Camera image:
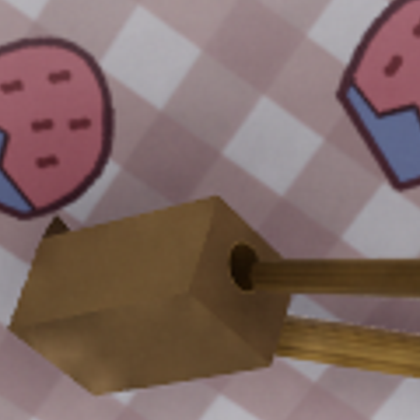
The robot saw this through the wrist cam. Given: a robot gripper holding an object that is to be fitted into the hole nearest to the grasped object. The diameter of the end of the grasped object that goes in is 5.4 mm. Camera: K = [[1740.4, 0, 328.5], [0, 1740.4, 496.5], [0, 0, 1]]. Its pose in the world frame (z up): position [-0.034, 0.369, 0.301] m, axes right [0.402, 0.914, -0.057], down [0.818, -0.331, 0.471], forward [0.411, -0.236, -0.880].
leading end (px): (260, 275)
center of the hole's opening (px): (245, 267)
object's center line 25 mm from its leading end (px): (357, 277)
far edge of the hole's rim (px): (260, 264)
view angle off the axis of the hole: 51°
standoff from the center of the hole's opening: 2.0 mm
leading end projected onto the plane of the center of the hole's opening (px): (250, 277)
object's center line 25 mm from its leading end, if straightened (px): (390, 248)
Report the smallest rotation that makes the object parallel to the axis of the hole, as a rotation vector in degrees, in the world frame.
[-19, 0, 0]
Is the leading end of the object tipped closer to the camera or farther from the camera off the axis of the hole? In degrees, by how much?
farther, 18°
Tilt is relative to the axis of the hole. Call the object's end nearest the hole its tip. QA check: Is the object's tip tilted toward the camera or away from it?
The tip is tilted 18° away from the camera.
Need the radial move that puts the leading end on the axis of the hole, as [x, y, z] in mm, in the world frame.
[-1.9, 0.0, 0.1]
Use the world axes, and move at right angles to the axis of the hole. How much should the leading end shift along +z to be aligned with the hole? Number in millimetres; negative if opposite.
0.1
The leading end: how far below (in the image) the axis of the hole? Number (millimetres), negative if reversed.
1.7
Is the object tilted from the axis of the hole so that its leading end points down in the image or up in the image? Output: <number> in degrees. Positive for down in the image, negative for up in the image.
-7
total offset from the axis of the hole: 1.9 mm
